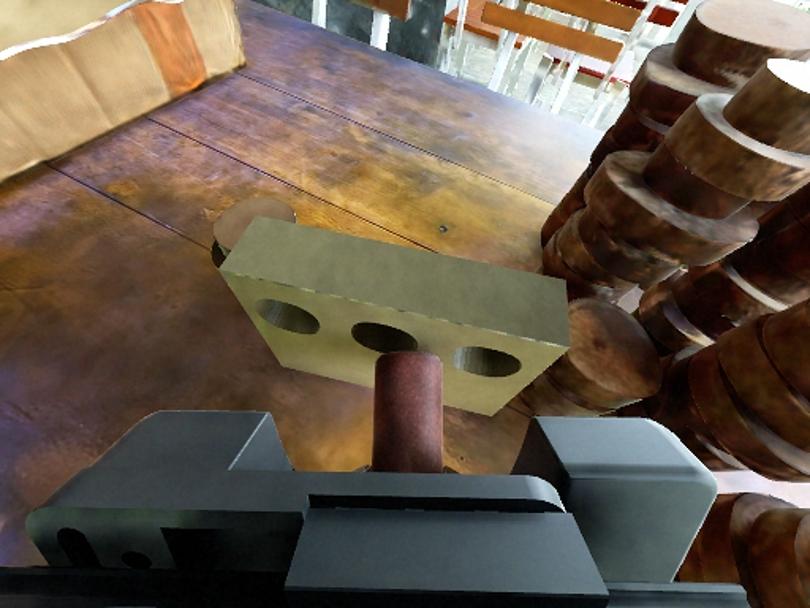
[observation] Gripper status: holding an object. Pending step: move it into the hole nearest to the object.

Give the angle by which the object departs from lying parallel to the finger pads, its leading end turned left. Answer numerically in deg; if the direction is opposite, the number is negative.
0

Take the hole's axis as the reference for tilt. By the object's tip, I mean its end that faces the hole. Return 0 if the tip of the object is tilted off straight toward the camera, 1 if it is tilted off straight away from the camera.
0

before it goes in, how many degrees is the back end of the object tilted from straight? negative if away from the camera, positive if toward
-11°

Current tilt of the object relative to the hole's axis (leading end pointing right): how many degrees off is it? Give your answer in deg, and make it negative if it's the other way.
-13

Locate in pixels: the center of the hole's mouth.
[384, 340]

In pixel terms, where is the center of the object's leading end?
[408, 355]

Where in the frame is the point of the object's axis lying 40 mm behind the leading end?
[407, 443]

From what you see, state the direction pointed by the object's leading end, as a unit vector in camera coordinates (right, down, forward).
[0.02, -0.93, 0.36]

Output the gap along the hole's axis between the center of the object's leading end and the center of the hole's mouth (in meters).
0.0055 m

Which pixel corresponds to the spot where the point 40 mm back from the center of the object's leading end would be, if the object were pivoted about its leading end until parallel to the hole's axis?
[388, 439]

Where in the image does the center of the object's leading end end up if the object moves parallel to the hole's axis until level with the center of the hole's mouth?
[410, 345]

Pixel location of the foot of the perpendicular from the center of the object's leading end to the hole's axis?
[381, 349]
